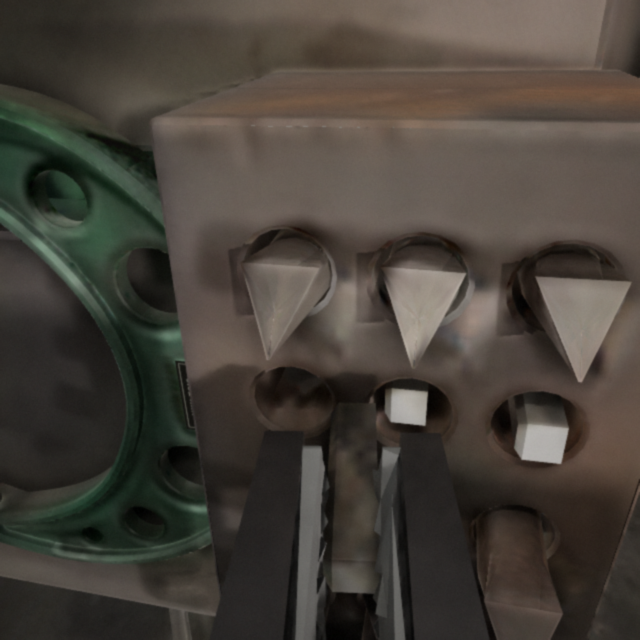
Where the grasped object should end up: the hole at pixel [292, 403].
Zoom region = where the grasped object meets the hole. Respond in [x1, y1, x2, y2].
[210, 310, 530, 630]
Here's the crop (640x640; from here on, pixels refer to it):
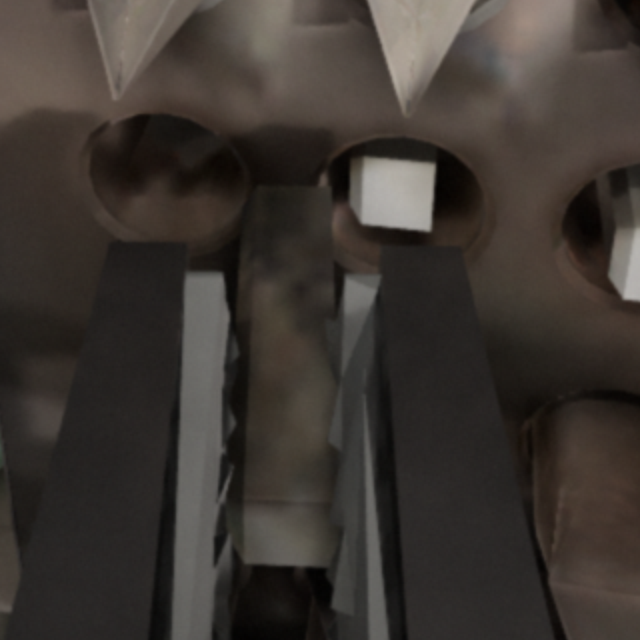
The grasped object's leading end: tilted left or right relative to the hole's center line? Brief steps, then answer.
Leading end at x=286, y=217
20 mm back along its center line: x=283, y=474
If it were straight, that would be at x=229, y=444
The difference has a component of 62.0 px right
At about 18.31 px/mm, that's 62.0 / 18.31 = 3.4 mm
Its tail end leans asin(3.4 / 20) = 10° that way, so its leading end points left
=> Left
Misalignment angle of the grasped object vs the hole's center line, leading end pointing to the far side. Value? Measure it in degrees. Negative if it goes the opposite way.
-3
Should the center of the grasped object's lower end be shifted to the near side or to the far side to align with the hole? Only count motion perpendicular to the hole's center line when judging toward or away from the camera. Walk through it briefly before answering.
Leading end at x=286, y=217, hole at x=164, y=186
Gap along the axis ≈ 2.1 mm
Pushed straight in, it lands at x=291, y=199
Its miss has a component of 29.1 px to the near side
Scale that way ≈ 10.93 px/mm
Offset = 29.1 / 10.93 = 2.7 mm
=> Far side
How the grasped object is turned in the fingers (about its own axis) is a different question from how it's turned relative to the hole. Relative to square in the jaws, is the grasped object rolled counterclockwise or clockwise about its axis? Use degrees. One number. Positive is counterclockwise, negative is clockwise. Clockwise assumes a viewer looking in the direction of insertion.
-1
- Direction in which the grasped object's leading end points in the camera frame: [0.06, -0.57, 0.82]
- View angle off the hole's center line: 40°
